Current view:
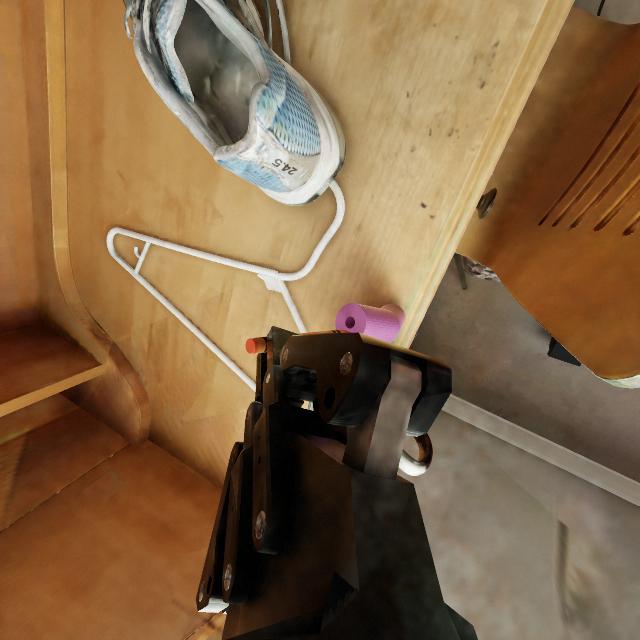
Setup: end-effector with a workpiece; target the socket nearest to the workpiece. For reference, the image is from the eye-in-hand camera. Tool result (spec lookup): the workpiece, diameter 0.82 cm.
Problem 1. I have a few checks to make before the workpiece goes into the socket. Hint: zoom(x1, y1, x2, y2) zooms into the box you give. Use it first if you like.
zoom(310, 260, 410, 360)
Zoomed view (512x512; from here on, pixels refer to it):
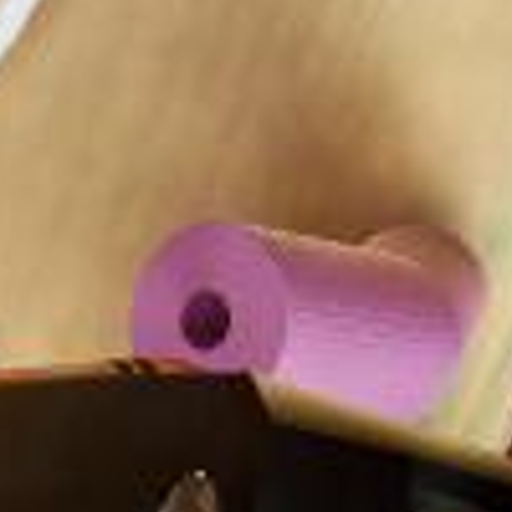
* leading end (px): [207, 379]
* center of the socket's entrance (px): [205, 320]
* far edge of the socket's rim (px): [180, 318]
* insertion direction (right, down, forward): [0.68, 0.08, 0.73]
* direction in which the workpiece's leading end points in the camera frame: [0.64, -0.03, 0.77]
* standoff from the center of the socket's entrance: 3.6 mm
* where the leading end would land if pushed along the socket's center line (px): [222, 381]
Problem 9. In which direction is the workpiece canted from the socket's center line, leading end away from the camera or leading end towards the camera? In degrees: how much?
Unclear from this view: probably between 5.0° towards and 29.0° away. A closer look or another angle would help.
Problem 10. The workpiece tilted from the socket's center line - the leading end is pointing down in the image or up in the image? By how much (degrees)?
Unclear from this view: probably between 29.0° up and 5.0° down. A closer look or another angle would help.
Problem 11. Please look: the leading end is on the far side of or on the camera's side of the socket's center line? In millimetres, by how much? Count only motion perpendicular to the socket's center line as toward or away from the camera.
4.2 mm to the camera's side
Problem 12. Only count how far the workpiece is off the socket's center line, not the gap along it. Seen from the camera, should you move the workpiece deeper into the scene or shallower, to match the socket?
Deeper
